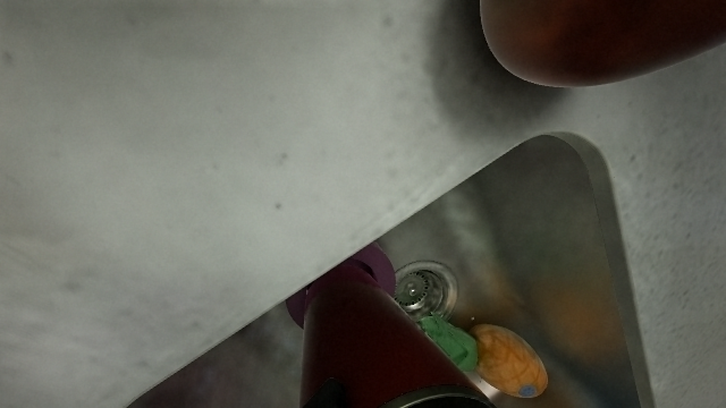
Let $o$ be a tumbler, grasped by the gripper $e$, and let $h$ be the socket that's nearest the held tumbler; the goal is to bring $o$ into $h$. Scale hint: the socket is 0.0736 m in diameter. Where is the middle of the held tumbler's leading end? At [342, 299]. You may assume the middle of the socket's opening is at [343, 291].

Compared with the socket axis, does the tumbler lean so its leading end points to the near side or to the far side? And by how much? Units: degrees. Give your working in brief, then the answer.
Leading end at [342, 299]
50 mm back along its center line: [355, 335]
If it were straight, that would be at [351, 342]
The difference has a component of 5.2 px to the near side
At about 1.1 px/mm, that's 5.2 / 1.1 = 4.7 mm
Its tail end leans asin(4.7 / 50) = 5° that way, so its leading end points to the far side
Answer: Far side, 5 degrees
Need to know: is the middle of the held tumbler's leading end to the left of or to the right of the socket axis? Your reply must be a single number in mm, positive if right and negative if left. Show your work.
Leading end at [342, 299], socket at [343, 291]
Gap along the axis ≈ 17.0 mm
Pushed straight in, it lands at [340, 289]
Its miss has a component of 2.7 px left
Scale that way ≈ 1.0 px/mm
Offset = 2.7 / 1.0 = 2.7 mm
Answer: -2.7
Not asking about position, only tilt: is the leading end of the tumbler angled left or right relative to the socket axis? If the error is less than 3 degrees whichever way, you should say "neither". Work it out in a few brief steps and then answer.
Leading end at [342, 299]
50 mm back along its center line: [355, 335]
If it were straight, that would be at [351, 342]
The difference has a component of 5.3 px right
At about 1.38 px/mm, that's 5.3 / 1.38 = 3.8 mm
Its tail end leans asin(3.8 / 50) = 4° that way, so its leading end points left
Answer: Left
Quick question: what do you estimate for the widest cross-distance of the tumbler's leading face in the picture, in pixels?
75 px
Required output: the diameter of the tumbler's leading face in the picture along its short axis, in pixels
64 px
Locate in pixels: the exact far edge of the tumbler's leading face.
[350, 331]
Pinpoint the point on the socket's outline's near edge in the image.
[336, 259]
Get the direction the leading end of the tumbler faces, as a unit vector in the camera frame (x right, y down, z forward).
[-0.28, -0.12, 0.95]
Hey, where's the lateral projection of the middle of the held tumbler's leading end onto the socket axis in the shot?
[346, 301]
